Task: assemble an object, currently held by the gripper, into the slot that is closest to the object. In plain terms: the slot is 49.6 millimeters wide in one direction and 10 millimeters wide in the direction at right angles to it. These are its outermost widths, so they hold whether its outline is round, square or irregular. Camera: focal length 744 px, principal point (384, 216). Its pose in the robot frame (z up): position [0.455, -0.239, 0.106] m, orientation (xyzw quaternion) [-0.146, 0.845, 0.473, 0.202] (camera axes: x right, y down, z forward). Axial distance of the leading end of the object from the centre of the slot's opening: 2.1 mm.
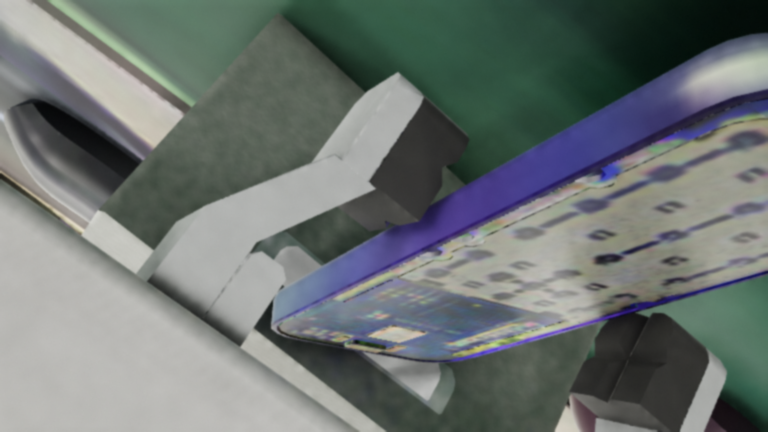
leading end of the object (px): (356, 334)
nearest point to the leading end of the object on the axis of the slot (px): (363, 322)
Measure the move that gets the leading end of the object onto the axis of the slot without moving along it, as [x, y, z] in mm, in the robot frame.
[0.1, -0.1, -3.3]
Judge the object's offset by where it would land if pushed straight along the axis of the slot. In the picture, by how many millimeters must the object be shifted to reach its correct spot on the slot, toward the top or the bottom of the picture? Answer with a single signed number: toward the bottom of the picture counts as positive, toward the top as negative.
-2.3 mm
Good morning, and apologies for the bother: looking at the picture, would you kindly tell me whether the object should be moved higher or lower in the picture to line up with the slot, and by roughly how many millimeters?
Higher, by 2.3 mm
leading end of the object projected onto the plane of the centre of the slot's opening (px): (352, 335)
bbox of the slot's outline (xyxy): [266, 246, 440, 396]
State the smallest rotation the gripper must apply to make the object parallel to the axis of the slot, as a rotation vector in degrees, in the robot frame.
[-7, 4, 0]
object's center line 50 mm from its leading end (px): (506, 276)
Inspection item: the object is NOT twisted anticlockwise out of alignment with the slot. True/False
False
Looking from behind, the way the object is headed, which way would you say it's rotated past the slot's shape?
Counterclockwise.
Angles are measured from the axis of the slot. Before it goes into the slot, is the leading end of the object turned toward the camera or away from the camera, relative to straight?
toward
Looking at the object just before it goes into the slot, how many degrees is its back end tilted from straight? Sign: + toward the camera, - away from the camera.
-6°
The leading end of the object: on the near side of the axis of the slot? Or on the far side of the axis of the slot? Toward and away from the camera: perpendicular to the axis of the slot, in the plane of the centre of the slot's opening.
near side
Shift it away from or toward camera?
Away
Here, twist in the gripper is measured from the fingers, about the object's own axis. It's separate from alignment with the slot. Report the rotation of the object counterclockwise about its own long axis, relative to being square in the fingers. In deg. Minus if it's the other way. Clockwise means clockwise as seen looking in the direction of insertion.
+25
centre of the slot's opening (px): (359, 323)
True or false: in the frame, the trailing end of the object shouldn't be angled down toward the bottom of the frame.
False
